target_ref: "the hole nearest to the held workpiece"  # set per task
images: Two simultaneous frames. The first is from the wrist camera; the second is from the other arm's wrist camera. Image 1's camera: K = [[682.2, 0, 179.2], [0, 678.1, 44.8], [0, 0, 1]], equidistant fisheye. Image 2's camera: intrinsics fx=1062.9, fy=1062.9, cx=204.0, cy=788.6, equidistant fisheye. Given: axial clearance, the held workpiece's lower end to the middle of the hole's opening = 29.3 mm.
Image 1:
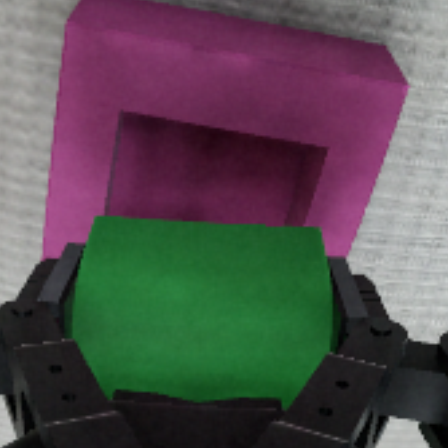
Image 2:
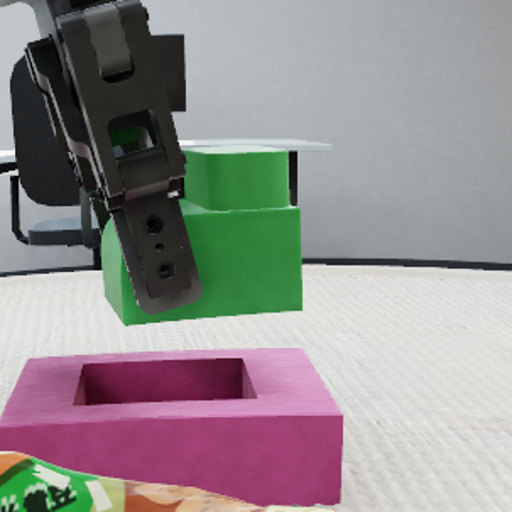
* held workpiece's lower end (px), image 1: [202, 307]
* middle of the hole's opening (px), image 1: [205, 215]
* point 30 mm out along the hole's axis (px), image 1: [201, 274]
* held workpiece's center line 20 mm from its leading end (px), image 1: [199, 353]
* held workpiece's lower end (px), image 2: [197, 302]
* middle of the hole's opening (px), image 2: [163, 379]
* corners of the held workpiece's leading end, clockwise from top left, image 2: [104, 296], [260, 282], [303, 310], [124, 326]
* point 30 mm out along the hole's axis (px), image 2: [161, 302]
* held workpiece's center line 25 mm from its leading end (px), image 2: [194, 237]
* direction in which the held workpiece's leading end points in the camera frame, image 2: [0.05, 0.80, 0.60]
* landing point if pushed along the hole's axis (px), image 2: [199, 376]
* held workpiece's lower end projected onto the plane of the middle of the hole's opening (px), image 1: [205, 248]
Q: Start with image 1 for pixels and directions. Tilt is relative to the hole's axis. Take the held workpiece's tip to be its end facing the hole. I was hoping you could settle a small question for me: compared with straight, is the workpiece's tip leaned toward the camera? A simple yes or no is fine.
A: No
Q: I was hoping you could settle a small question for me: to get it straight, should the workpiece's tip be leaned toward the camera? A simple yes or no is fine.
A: Yes
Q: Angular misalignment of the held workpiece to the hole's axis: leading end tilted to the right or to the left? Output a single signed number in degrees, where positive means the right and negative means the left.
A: 0
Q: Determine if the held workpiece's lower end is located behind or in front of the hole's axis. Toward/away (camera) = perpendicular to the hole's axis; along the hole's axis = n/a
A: behind
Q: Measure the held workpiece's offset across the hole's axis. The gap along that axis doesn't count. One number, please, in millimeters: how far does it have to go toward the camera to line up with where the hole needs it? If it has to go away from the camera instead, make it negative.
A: +13.8 mm
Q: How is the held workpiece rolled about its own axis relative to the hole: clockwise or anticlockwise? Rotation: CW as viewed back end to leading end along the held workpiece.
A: anticlockwise
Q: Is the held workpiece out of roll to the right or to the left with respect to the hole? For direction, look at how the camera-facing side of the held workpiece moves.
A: left
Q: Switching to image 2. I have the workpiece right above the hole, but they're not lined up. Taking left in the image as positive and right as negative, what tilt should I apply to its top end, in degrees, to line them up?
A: -2°
